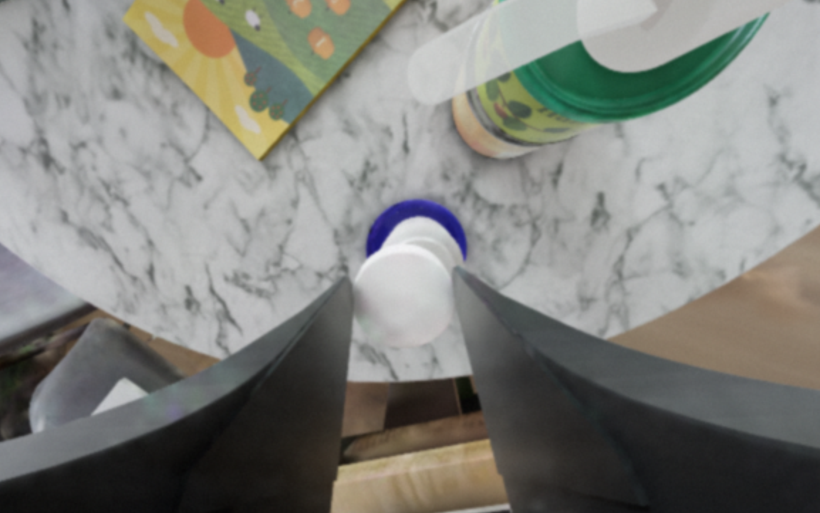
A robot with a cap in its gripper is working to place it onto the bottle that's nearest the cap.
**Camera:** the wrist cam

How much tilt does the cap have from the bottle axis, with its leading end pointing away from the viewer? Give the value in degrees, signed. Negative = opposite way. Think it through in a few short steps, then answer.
Leading end at (403, 290)
10 mm back along its center line: (403, 299)
If it were straight, that would be at (402, 297)
The difference has a component of 1.3 px away from the viewer
At about 2.08 px/mm, that's 1.3 / 2.08 = 0.6 mm
Its tail end leans asin(0.6 / 10) = 3° that way, so its leading end points toward the viewer
Answer: -3
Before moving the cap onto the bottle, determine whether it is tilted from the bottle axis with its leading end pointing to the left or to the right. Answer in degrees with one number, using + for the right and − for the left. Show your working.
Leading end at (403, 290)
10 mm back along its center line: (403, 299)
If it were straight, that would be at (402, 297)
The difference has a component of 1.4 px to the right
At about 2.2 px/mm, that's 1.4 / 2.2 = 0.6 mm
Its tail end leans asin(0.6 / 10) = 3° that way, so its leading end points to the left
Answer: -3
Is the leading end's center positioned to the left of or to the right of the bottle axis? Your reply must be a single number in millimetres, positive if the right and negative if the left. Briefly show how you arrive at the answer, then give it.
Leading end at (403, 290), bottle at (419, 277)
Gap along the axis ≈ 16.5 mm
Pushed straight on, it lands at (404, 281)
Its miss has a component of 15.3 px to the left
Scale that way ≈ 1.85 px/mm
Offset = 15.3 / 1.85 = 8.3 mm
Answer: -8.3
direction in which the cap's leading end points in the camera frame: [0.02, -0.31, 0.95]
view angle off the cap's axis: 22°
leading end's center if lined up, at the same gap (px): (420, 286)
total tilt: 5°
